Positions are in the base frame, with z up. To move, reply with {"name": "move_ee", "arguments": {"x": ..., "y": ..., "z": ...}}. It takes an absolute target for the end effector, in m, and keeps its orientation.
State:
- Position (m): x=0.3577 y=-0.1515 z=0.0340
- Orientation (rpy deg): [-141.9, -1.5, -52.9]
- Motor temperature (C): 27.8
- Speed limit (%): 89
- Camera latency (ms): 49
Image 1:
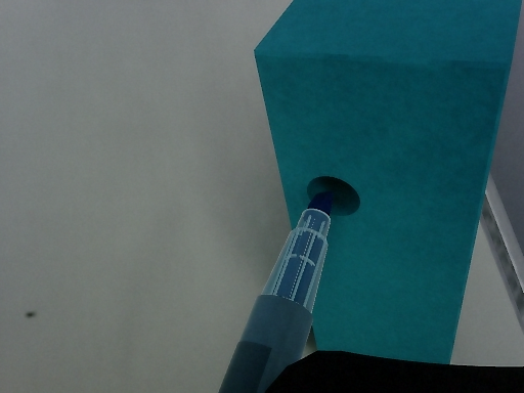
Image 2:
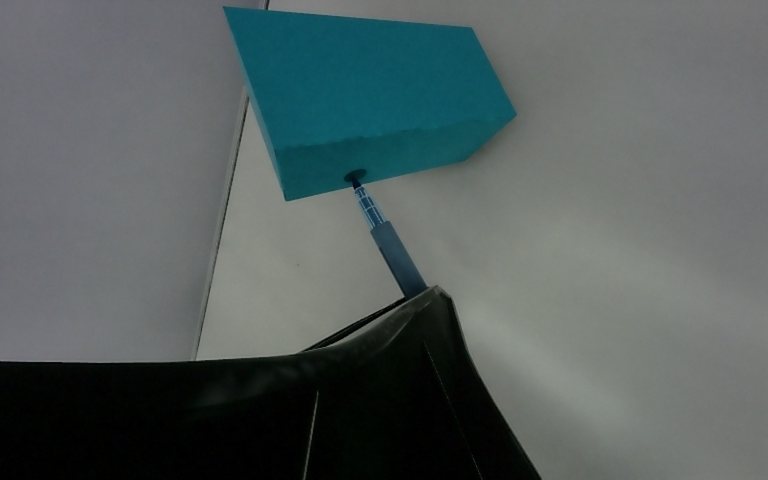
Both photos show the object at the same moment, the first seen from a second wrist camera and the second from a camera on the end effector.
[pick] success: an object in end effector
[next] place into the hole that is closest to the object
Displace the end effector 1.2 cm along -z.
{"name": "move_ee", "arguments": {"x": 0.3577, "y": -0.1515, "z": 0.0220}}
